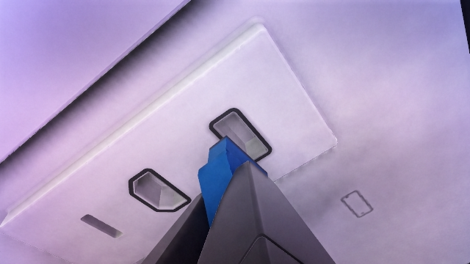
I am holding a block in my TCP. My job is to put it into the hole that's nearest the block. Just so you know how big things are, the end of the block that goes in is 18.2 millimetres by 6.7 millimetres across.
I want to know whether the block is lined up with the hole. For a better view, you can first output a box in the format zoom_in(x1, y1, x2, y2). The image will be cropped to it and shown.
zoom_in(150, 70, 280, 200)
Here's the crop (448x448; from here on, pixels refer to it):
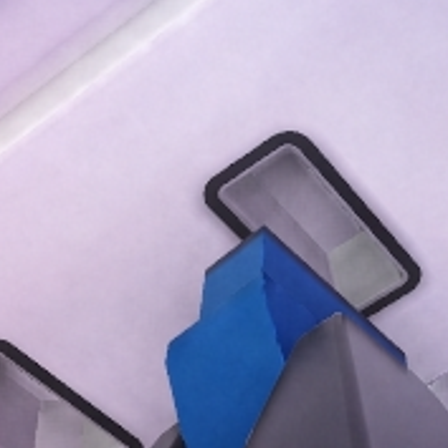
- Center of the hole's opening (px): (317, 237)
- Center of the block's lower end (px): (308, 313)
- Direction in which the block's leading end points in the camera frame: [0.00, -0.53, 0.85]
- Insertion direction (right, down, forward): [-0.12, -0.56, 0.82]
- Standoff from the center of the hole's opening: 10.0 mm

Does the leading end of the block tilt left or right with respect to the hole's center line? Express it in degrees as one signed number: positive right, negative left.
6

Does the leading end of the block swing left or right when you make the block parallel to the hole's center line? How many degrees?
6° left

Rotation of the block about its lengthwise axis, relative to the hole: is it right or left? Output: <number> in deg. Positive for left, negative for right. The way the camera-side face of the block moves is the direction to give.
6

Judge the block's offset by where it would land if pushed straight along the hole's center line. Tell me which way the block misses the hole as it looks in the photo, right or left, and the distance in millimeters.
Left, 2.3 millimeters

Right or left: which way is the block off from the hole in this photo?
It's off to the left.

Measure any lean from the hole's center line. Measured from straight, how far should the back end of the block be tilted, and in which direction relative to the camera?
4°, away from the camera

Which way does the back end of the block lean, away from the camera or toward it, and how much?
Toward the camera, 4 degrees.
